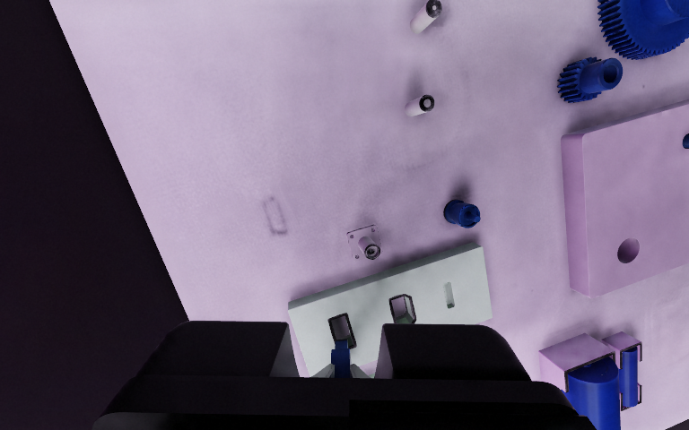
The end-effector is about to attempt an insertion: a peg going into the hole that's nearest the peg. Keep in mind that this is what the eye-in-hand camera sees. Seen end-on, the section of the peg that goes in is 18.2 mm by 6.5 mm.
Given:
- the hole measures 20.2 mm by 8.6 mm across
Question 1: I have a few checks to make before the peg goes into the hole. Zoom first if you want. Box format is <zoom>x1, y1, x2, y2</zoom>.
<zoom>270, 300, 380, 410</zoom>
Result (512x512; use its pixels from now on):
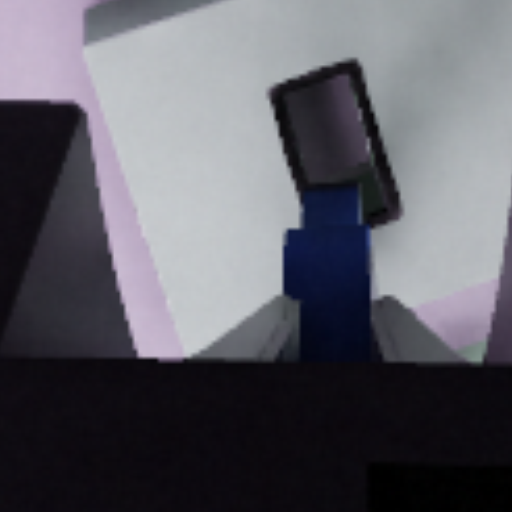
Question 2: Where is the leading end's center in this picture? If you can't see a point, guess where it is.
[339, 247]
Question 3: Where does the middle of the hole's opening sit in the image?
[336, 154]
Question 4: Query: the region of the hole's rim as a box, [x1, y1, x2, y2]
[280, 71, 389, 235]
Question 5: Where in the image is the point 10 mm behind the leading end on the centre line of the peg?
[337, 312]
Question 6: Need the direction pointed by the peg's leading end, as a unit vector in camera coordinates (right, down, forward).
[0.02, -0.28, 0.96]
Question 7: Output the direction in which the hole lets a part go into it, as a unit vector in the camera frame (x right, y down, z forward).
[-0.19, -0.20, 0.96]
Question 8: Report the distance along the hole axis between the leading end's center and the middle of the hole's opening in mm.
5.1 mm
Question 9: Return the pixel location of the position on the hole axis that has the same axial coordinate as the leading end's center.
[343, 179]
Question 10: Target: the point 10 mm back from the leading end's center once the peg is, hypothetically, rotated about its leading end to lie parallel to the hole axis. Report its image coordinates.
[355, 306]
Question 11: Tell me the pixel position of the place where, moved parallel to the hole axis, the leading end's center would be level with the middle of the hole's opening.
[331, 220]
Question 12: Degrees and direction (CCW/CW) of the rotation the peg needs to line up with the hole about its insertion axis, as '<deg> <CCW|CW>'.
8 CCW
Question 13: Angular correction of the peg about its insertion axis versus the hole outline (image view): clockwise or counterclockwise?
counterclockwise
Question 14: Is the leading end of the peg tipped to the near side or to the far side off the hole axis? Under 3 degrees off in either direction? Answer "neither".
neither
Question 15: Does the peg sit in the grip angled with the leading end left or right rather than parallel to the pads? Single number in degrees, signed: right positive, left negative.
0
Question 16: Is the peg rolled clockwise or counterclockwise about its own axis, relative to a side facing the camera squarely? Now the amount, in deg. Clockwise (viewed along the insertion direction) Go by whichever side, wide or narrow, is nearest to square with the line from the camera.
8 degrees counterclockwise
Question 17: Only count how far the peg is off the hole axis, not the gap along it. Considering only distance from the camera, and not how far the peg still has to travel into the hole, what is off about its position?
It is too far from the camera
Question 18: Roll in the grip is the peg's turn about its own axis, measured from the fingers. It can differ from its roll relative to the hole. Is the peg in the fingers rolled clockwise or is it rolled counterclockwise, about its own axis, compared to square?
Counterclockwise
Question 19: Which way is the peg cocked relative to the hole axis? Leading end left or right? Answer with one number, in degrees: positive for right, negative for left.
+12
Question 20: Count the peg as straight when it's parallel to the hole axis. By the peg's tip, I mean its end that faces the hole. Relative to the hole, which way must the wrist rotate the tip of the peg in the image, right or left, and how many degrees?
Left, 12 degrees
